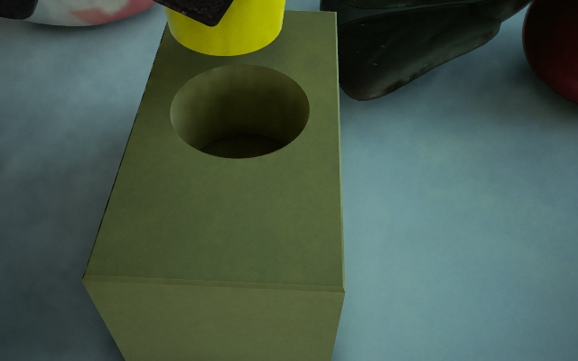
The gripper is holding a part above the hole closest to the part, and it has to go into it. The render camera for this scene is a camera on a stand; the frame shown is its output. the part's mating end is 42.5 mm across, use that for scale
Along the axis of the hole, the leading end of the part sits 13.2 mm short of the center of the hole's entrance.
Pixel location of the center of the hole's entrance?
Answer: x=240, y=107

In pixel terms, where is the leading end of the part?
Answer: x=226, y=22

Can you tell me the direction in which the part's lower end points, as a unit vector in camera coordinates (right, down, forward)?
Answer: [-0.04, 0.64, 0.76]

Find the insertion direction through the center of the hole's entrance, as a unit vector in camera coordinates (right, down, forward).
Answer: [-0.02, 0.65, 0.76]

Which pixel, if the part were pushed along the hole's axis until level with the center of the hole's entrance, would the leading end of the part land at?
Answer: x=228, y=55

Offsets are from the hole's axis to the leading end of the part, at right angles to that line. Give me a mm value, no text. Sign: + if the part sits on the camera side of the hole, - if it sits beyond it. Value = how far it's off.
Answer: -26.9

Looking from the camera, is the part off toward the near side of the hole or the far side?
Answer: Far side

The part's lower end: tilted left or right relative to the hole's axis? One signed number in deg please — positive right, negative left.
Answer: -1.1
